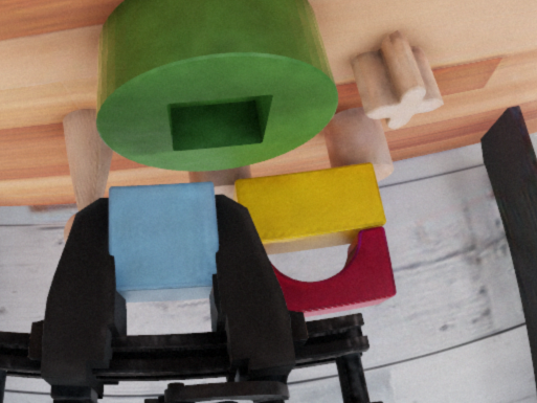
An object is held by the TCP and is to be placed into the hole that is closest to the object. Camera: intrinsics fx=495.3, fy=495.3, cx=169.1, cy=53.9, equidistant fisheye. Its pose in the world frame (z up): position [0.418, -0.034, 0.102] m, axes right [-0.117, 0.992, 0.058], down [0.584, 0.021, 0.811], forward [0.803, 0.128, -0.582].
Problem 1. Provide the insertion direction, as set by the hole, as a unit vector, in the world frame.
[0.00, 0.00, -1.00]
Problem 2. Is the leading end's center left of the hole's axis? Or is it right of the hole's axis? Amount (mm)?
Left, 19.1 mm
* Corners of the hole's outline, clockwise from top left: (166, 103), (273, 94), (262, 143), (173, 151)
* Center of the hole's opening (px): (219, 125)
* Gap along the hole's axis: 23.5 mm
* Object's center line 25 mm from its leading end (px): (167, 282)
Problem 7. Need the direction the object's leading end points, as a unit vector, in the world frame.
[0.00, 0.01, -1.00]
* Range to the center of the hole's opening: 15.9 cm
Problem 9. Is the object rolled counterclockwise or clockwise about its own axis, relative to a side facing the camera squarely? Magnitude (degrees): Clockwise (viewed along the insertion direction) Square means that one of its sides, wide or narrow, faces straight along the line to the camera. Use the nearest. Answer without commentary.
Counterclockwise, 2 degrees
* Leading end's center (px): (163, 200)
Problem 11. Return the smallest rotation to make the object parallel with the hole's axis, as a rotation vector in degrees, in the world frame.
[-1, 0, 0]
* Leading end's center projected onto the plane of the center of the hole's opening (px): (159, 131)
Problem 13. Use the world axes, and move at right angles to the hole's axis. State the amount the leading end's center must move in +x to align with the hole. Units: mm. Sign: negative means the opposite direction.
-3.9
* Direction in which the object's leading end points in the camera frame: [-0.04, -0.81, 0.58]
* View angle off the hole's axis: 63 degrees
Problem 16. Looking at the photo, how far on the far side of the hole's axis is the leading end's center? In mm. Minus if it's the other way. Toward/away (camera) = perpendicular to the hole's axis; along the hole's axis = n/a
0.3
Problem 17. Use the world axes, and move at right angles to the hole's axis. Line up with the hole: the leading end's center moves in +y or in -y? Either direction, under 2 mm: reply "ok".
+y
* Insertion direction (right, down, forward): [-0.06, -0.81, 0.58]
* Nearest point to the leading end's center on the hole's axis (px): (227, 194)
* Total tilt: 1 degree
